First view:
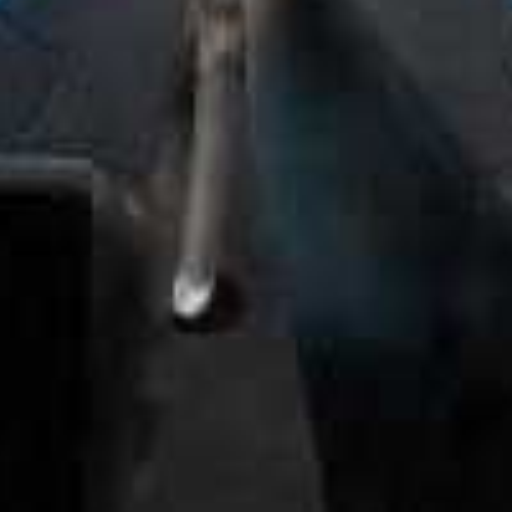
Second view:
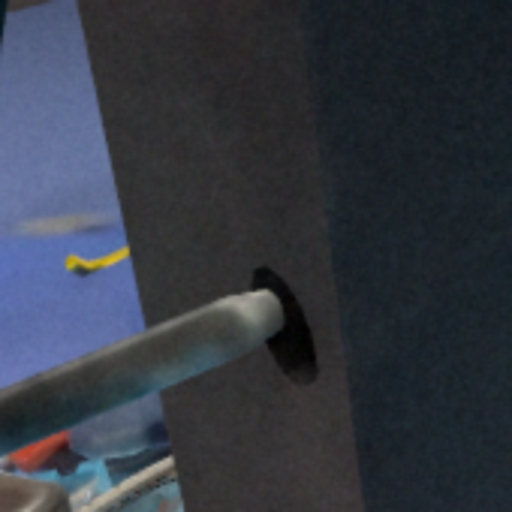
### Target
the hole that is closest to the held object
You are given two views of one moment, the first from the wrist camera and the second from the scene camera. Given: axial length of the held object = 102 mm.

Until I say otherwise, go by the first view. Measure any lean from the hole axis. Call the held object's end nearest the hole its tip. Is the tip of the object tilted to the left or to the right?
The tip is tilted to the right.
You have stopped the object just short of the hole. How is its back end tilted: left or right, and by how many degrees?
Left, 10.5°
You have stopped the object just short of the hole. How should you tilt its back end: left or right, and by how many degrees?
Right, 10.5°
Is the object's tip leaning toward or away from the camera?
It's leaning away from the camera.
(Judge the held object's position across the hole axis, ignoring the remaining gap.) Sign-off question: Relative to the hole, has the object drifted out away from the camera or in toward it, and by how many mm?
In toward the camera, 2 mm
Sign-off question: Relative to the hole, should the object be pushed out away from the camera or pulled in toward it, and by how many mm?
Out away from the camera, 2 mm
